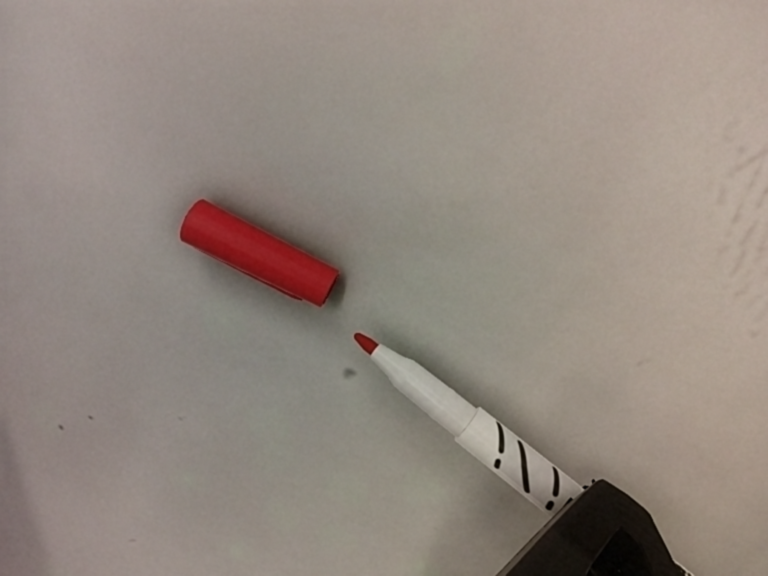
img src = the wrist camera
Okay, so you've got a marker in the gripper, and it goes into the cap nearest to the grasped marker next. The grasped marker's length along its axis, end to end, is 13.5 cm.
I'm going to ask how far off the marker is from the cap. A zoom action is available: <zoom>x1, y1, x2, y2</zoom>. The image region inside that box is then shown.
<zoom>260, 210, 520, 470</zoom>
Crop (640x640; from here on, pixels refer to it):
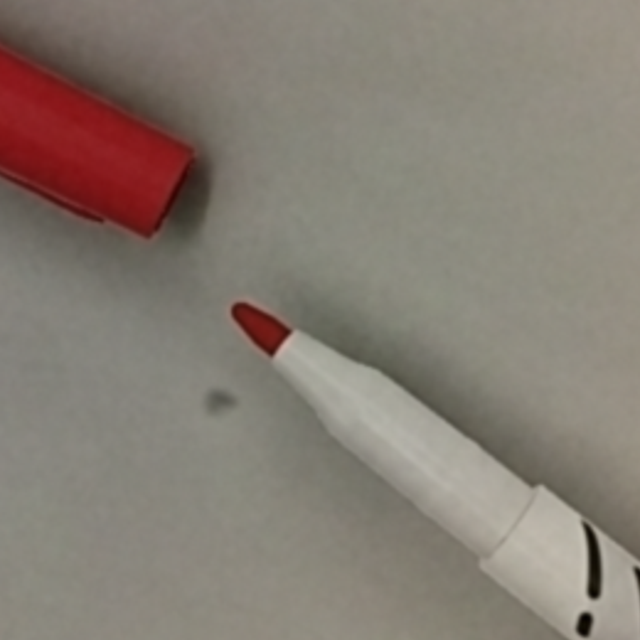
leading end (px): [232, 305]
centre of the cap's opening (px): [173, 195]
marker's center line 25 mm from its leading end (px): [427, 459]
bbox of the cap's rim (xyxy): [153, 155, 193, 235]
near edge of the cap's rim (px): [172, 193]
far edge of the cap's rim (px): [175, 197]
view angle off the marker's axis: 82.6°
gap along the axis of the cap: 11 mm
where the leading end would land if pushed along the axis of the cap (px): [139, 258]
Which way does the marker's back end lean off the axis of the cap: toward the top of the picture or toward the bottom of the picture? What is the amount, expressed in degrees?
11.6° down
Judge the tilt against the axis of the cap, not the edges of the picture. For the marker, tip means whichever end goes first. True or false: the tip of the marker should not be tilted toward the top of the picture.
True
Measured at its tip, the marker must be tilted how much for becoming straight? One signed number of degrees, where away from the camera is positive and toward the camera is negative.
-8.8°
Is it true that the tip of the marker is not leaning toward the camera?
Yes
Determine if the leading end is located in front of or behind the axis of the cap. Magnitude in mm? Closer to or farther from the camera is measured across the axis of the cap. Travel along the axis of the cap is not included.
Can't tell exactly from this view: somewhere between 12 mm in front and 7 mm behind. I'd look again from closer, or from another side.
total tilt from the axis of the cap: 14.5°
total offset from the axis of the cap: 9 mm
